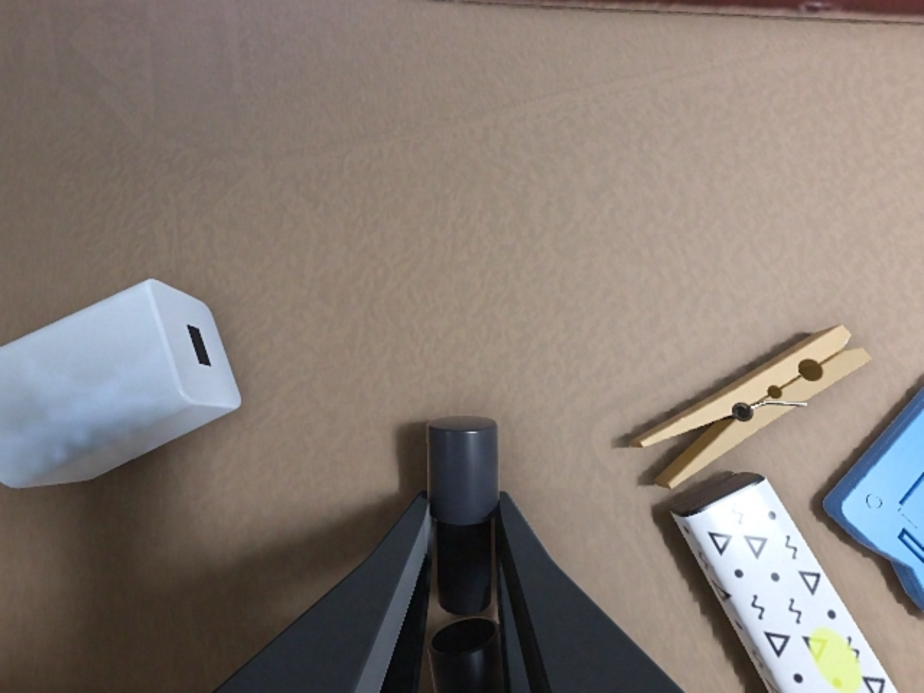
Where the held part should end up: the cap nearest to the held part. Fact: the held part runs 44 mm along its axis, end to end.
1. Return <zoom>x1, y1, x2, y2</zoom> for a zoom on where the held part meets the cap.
<zoom>270, 383, 580, 693</zoom>
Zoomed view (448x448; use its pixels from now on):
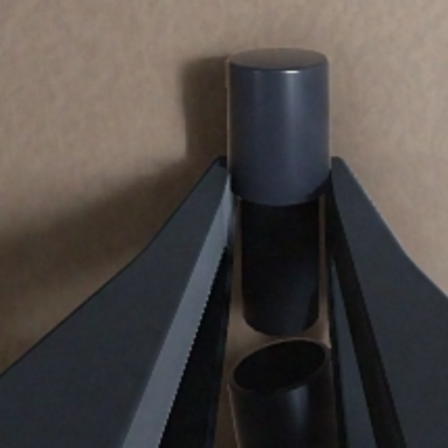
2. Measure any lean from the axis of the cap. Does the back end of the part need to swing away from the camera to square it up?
Yes
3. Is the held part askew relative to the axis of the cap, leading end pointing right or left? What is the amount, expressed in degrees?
left, 9.4°
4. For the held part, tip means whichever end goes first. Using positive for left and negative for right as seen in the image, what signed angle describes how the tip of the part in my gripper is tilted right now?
9.4°
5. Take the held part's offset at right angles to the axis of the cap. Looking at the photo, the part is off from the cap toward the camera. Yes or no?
No
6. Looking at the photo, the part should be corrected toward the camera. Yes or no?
Yes
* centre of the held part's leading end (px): (280, 308)
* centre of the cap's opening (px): (279, 363)
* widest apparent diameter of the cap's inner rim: 95 px
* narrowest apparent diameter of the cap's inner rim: 45 px
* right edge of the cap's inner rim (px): (325, 351)
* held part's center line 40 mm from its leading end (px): (278, 78)
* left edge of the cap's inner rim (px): (233, 376)
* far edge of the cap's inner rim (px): (276, 343)
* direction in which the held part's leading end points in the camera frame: [0.01, 1.00, 0.02]
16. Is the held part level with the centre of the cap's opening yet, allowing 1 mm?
no
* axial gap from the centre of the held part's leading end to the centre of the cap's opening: 7 mm
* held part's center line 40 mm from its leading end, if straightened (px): (238, 76)
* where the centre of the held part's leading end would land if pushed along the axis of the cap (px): (289, 353)
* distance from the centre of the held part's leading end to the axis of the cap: 3 mm
